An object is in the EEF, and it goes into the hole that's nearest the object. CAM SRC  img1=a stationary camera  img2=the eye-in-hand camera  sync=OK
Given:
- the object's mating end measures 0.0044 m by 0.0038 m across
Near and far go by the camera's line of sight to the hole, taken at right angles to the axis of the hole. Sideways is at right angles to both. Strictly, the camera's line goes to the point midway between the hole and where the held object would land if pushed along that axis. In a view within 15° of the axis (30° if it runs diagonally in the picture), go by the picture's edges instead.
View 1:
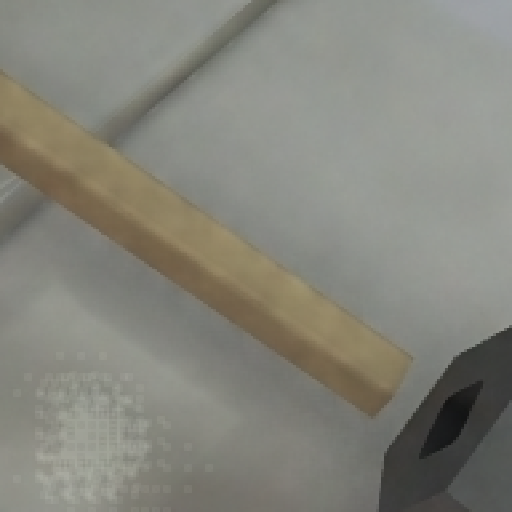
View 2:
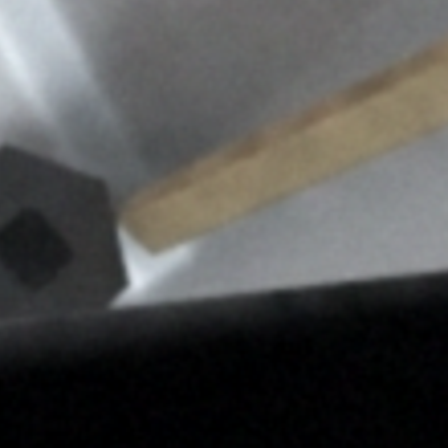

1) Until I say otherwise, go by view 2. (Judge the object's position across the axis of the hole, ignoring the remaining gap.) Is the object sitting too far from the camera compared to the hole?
Yes
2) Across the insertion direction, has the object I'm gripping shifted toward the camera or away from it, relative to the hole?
It has shifted away from the camera.
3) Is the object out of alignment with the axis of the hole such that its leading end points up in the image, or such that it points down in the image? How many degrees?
down, 0.1 deg
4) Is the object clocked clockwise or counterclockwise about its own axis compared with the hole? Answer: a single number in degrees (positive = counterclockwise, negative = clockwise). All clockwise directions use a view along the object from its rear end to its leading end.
8.7
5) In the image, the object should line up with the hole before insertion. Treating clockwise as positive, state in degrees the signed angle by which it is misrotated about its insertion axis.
-8.7°
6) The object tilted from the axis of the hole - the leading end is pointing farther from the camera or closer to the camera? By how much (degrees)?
closer, 9.0 deg
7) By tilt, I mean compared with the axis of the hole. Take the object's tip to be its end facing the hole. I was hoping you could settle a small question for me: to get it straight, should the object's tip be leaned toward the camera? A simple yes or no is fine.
No
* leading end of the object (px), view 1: [393, 387]
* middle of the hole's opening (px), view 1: [450, 419]
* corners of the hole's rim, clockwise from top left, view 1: [445, 397], [486, 376], [456, 442], [415, 462]
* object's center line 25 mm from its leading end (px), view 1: [98, 184]
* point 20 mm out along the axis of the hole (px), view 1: [214, 238]
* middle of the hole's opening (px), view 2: [32, 249]
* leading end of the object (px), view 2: [147, 223]
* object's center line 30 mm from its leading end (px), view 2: [359, 123]
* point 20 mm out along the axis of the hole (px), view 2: [123, 204]
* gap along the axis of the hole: 2 mm
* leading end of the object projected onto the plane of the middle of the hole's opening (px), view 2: [139, 227]
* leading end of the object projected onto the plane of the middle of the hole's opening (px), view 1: [411, 402]
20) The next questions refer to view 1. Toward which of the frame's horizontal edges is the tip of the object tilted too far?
Toward the top edge
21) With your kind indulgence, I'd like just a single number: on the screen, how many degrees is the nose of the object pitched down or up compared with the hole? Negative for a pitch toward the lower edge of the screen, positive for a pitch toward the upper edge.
+2.8°
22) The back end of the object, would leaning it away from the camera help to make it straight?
No
